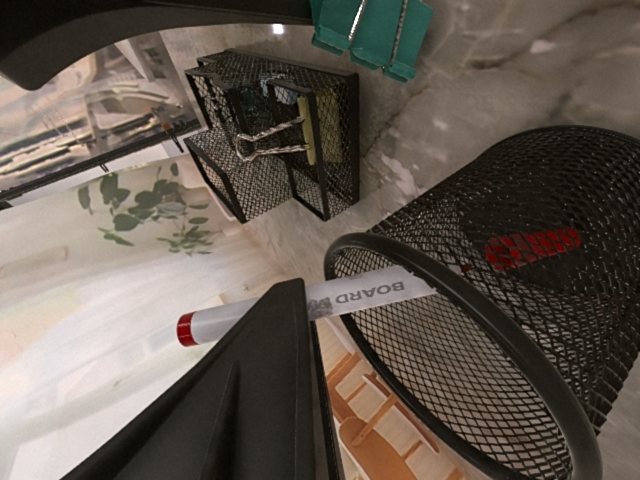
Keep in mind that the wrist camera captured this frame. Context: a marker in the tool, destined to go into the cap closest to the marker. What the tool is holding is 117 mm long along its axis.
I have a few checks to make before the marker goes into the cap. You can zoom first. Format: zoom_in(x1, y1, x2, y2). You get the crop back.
zoom_in(370, 130, 580, 340)
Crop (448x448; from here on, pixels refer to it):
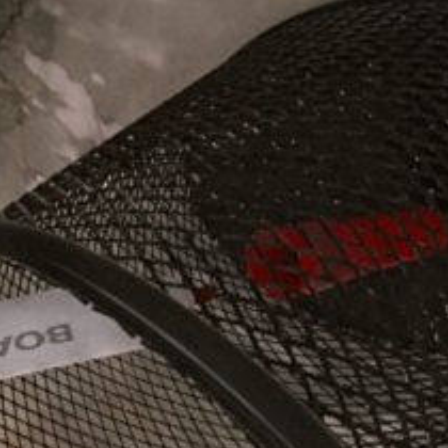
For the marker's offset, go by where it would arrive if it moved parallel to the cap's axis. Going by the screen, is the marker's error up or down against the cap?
The error is down on the screen.
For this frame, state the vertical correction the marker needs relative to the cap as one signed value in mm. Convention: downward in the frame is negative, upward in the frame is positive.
+2.8 mm
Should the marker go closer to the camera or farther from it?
Farther
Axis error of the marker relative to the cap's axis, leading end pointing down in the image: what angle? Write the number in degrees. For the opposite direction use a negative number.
-1
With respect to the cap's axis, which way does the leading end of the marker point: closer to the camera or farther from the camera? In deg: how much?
8 degrees closer
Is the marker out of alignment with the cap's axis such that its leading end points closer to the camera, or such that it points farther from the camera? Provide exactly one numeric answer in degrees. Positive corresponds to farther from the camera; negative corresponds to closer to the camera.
-8
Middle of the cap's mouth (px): [272, 264]
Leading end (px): [217, 291]
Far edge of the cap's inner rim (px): [250, 269]
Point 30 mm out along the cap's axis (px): [129, 294]
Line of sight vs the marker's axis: 63 degrees
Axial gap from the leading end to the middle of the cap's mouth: 15.8 mm
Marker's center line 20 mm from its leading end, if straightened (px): [115, 313]
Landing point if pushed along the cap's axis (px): [295, 274]
